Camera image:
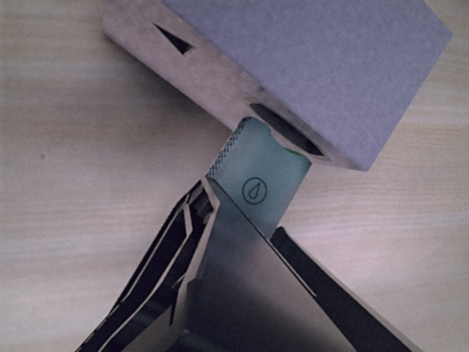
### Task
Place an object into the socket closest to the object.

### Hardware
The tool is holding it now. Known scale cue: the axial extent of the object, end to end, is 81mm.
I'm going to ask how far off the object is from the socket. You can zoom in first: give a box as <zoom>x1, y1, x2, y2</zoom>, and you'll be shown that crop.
<zoom>210, 90, 360, 240</zoom>
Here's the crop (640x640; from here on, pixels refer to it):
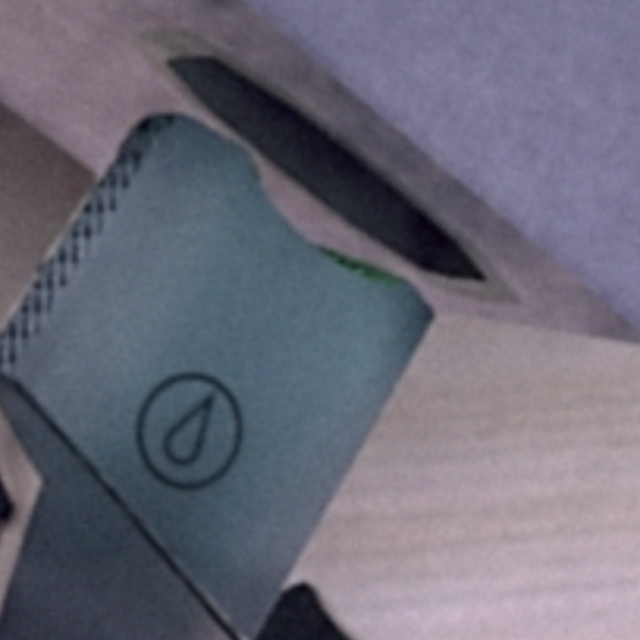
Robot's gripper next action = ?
Tilt the object's back end 5° further from the camera, pivoting on its leading end. Shift the object 0.6 mm to the right and 1.7 mm nearer to the camera. Then push it straight in.
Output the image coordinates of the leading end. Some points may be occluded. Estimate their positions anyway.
x=285, y=219
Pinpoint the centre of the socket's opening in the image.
x=327, y=172
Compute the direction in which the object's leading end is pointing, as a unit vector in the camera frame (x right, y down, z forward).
[0.52, -0.84, 0.18]
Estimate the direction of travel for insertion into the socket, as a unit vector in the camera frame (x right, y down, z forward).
[0.55, -0.83, 0.09]
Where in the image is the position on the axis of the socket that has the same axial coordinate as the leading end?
x=296, y=219
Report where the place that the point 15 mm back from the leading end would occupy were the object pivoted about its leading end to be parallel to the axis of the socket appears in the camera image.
x=165, y=404
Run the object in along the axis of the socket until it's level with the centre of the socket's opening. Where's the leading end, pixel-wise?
x=316, y=172
